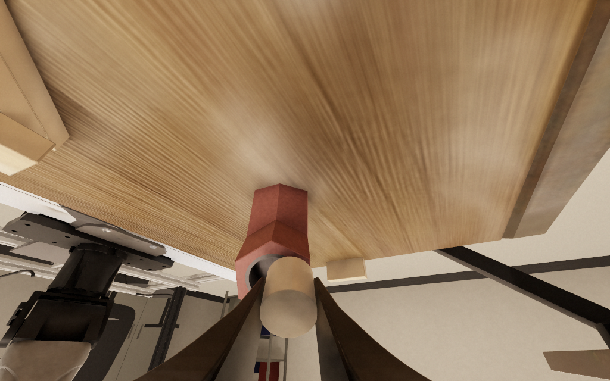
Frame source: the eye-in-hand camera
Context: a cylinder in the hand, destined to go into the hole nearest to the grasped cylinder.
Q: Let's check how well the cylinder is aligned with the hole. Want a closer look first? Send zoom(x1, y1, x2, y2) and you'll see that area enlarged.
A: zoom(220, 200, 360, 340)
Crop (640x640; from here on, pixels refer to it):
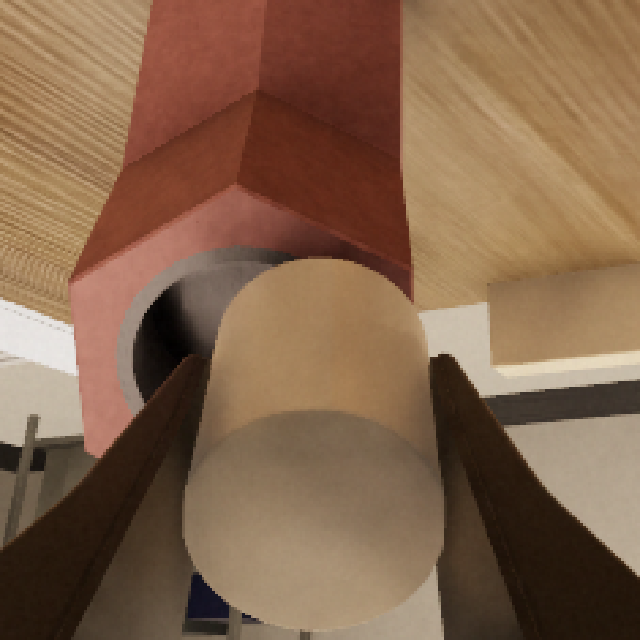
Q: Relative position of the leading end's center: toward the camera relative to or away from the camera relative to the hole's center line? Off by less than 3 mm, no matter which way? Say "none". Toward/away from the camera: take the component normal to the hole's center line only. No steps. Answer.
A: toward
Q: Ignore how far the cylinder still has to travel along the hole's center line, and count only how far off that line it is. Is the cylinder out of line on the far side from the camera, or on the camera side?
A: On the camera side, 8 mm.
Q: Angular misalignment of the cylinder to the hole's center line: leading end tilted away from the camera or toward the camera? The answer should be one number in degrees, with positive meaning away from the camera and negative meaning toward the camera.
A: 0
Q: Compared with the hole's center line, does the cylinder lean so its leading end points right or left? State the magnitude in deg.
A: 0 degrees
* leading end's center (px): [322, 351]
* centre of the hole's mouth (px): [246, 363]
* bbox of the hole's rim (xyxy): [132, 261, 358, 460]
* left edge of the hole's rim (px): [130, 355]
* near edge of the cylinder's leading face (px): [332, 255]
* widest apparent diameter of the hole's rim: 226 px
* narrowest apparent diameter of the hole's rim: 197 px
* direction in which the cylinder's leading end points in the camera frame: [-0.03, -0.25, 0.97]
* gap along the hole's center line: 7 mm
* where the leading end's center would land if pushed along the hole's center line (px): [323, 320]
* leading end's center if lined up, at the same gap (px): [241, 396]
